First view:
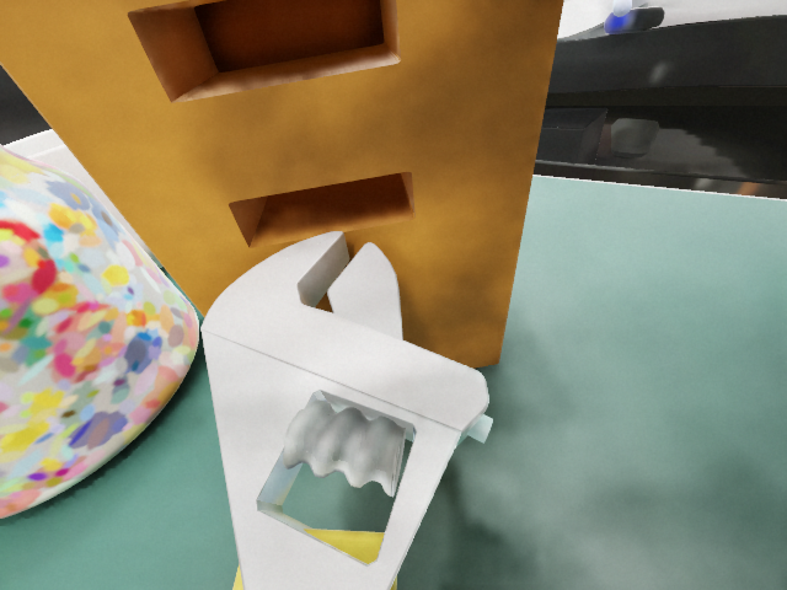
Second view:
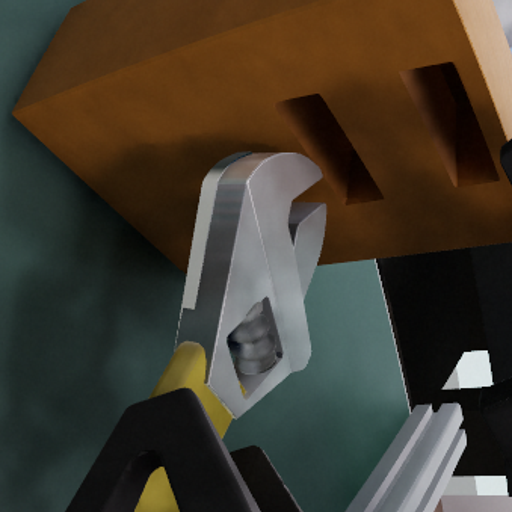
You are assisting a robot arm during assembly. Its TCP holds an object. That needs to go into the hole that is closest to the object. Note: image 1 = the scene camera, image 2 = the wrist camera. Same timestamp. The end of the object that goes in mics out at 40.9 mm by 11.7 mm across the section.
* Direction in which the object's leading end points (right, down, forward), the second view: [0.44, -0.74, 0.51]
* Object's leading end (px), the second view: [303, 167]

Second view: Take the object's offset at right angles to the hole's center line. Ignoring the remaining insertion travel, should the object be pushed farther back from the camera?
No.

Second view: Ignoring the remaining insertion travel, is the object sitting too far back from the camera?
Yes.

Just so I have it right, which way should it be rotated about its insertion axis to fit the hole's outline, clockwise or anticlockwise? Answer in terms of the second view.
Anticlockwise

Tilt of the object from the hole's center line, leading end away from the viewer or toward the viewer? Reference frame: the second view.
Away

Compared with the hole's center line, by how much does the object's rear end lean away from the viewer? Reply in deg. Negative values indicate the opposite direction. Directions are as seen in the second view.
-3
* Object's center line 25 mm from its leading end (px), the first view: [317, 334]
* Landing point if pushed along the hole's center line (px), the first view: [335, 240]
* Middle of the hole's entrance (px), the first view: [326, 211]

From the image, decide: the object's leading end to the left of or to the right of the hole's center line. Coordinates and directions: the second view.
Left

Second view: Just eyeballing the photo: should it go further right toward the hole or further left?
It should go further right.
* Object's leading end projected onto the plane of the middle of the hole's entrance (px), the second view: [305, 160]
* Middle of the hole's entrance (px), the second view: [332, 154]
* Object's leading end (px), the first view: [335, 245]

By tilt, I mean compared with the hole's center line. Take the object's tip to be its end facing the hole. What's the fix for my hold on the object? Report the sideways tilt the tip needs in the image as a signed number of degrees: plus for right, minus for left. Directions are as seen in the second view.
-13°

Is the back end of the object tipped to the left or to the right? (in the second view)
left
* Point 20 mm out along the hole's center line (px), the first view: [322, 264]

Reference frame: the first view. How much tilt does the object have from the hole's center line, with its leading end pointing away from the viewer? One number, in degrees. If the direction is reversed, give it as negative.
-12
